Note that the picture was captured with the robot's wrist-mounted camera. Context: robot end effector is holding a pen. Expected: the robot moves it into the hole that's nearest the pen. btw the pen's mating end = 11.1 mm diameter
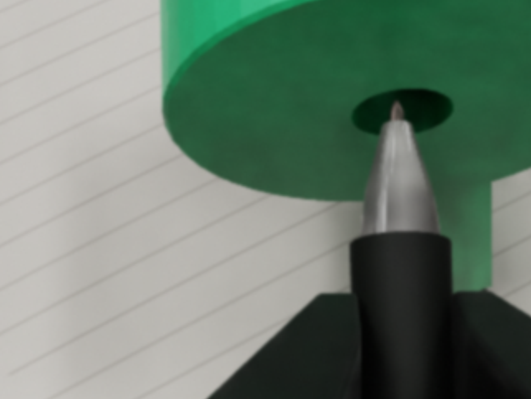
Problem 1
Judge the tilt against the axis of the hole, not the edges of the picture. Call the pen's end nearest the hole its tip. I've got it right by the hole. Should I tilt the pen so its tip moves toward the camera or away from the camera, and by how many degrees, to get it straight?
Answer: Tip away from the camera, 5°
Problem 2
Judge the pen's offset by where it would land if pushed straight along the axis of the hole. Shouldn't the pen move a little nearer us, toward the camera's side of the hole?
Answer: No
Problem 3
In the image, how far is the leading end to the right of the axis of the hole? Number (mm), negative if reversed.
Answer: -1
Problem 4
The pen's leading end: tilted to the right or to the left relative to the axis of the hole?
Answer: Right
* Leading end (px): [396, 101]
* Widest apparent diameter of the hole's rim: 103 px
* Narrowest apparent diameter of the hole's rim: 46 px
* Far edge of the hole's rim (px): [405, 135]
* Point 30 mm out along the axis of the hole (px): [433, 361]
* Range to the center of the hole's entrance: 12.4 cm
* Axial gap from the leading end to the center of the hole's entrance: 1 mm
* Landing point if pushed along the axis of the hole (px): [395, 92]
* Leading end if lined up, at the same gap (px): [403, 121]
